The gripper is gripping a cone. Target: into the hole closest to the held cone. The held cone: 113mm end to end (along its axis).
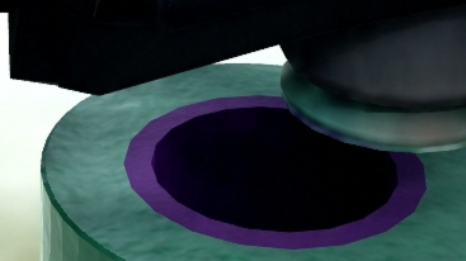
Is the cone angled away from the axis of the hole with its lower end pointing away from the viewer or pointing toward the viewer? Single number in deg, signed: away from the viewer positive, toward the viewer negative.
0
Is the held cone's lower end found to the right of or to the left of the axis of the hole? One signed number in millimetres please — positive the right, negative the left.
23
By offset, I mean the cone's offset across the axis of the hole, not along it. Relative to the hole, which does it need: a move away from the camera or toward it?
toward
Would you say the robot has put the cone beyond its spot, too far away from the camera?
Yes
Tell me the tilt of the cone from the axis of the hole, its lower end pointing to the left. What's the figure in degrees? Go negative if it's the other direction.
-1
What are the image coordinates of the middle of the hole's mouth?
(273,163)
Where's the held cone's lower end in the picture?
(393,96)
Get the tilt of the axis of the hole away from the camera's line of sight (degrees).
60
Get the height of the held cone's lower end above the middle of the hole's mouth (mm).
15
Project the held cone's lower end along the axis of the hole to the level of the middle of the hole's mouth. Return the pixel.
(383,153)
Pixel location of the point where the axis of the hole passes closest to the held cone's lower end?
(281,105)
